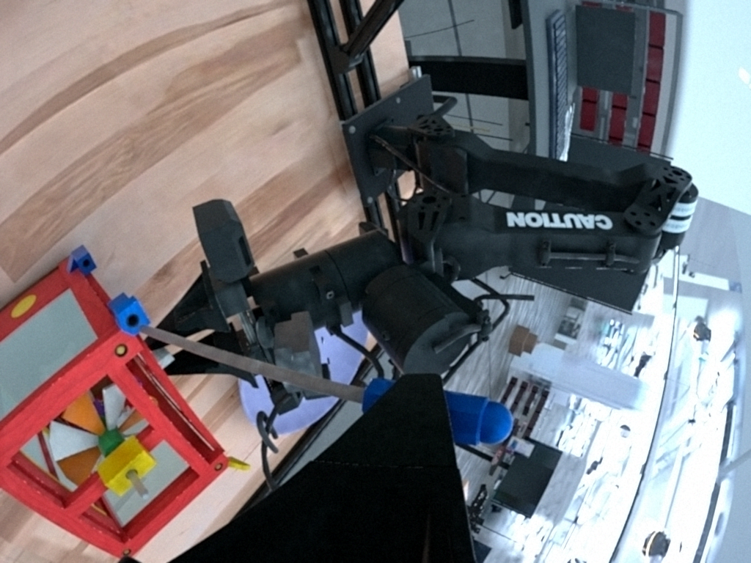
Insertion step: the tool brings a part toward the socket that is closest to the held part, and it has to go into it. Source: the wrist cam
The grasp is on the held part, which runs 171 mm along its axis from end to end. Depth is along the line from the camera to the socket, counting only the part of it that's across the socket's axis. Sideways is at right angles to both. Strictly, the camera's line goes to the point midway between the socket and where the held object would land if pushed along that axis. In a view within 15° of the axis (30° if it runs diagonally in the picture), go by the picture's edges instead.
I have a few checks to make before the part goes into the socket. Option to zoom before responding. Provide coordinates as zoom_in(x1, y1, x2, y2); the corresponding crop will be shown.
zoom_in(80, 290, 180, 390)
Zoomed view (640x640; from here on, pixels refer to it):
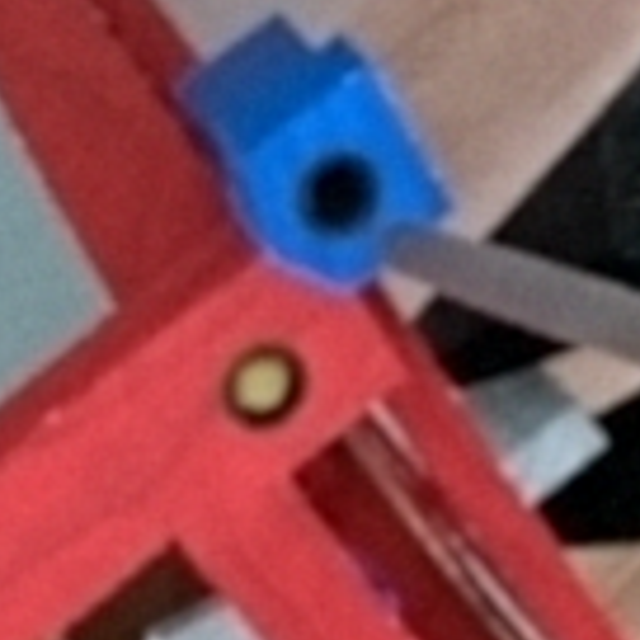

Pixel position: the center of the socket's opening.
(339, 195)

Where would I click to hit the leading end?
(386, 238)

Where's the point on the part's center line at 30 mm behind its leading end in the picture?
(574, 308)

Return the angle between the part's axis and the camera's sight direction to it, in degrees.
28 deg

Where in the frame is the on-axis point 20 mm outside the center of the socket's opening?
(429, 299)

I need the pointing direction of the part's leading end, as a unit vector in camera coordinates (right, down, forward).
[-0.88, -0.07, 0.47]

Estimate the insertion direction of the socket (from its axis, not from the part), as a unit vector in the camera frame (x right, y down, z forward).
[-0.80, -0.30, 0.52]

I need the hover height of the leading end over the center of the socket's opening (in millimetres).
4.8 mm

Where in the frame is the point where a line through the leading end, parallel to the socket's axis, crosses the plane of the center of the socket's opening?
(365, 215)

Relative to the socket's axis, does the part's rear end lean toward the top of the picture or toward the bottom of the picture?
up

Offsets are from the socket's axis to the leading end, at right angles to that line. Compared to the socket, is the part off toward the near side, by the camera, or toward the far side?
Toward the far side, 3.0 mm.

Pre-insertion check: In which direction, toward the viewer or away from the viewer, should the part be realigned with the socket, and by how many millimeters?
Toward the viewer, 3.0 mm
